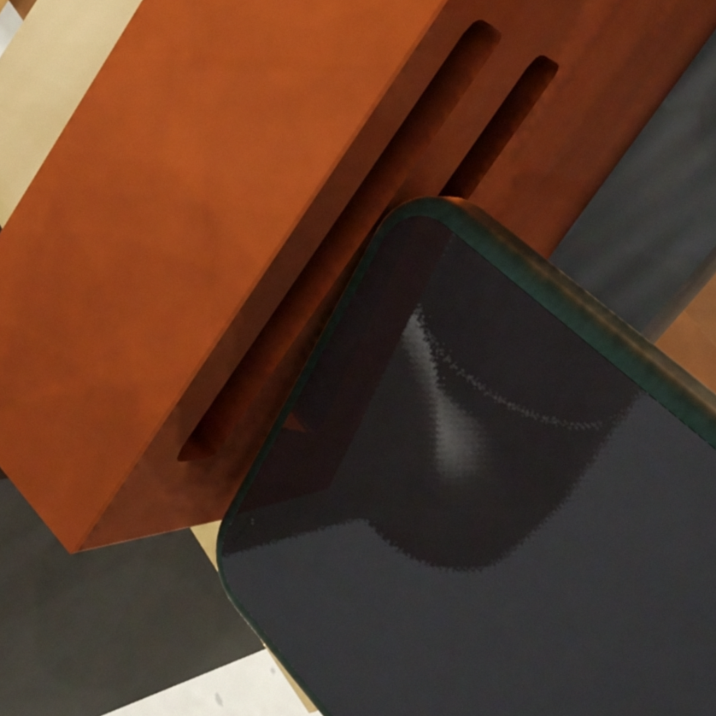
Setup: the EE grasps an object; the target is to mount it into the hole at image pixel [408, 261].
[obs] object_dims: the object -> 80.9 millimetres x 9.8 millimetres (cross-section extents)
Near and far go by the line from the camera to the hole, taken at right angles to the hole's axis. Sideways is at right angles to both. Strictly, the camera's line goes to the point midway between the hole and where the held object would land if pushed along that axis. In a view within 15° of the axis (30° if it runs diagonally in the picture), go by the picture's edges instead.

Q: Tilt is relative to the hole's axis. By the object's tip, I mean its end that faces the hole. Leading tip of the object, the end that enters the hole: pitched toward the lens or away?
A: Away

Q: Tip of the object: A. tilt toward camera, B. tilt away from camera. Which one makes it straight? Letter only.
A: A

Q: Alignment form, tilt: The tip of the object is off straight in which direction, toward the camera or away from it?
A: The tip is off straight by 6° away from the camera.

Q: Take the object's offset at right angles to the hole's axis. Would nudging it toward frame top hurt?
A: No

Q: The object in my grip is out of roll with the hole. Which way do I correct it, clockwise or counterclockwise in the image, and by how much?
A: Clockwise, by 9°.

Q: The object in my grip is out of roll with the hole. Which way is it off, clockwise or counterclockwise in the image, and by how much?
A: Counterclockwise, by 9°.

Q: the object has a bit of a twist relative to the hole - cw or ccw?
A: ccw

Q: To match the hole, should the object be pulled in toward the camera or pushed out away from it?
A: Pushed out
